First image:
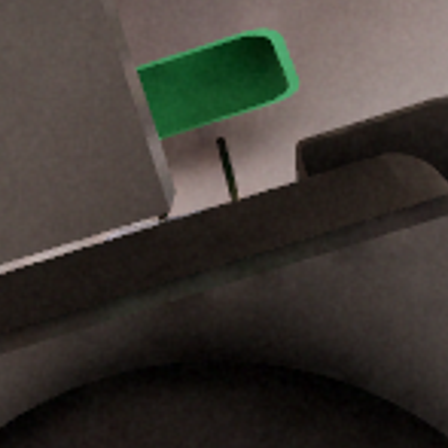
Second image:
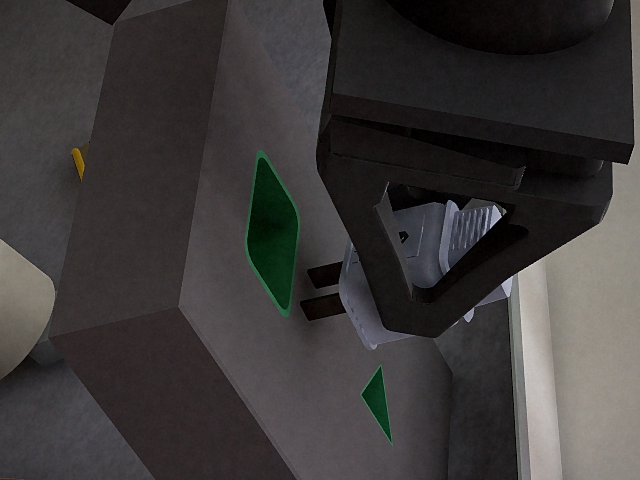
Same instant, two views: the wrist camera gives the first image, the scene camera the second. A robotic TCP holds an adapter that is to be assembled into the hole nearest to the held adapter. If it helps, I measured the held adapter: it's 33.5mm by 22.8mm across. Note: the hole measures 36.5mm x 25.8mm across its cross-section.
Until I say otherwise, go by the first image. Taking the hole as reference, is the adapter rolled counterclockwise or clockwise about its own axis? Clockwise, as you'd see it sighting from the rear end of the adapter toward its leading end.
clockwise
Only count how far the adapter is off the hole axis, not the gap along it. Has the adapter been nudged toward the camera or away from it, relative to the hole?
Away from it
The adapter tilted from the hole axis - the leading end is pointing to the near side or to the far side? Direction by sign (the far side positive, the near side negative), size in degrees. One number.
0
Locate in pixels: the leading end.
(186, 152)
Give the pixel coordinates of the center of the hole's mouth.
(174, 97)
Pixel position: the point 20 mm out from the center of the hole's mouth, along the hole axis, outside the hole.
(202, 211)
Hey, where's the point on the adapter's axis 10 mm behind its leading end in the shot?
(198, 203)
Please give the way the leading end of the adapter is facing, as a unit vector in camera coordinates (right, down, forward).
[-0.23, -0.85, 0.47]
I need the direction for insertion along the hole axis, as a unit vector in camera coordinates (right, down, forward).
[-0.24, -0.85, 0.47]
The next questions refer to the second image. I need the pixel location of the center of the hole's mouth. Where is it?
(273, 233)
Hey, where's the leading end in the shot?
(307, 295)
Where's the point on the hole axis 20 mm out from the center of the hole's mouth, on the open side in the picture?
(344, 215)
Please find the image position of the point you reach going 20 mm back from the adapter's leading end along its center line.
(377, 279)
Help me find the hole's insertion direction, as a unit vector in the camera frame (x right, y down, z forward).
[-0.92, 0.22, 0.34]
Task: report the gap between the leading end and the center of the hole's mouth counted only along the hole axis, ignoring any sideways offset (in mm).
0.7 mm
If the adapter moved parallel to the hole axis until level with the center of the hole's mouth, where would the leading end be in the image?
(305, 295)
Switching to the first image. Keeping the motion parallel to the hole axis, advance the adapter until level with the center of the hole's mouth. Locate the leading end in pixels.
(185, 148)
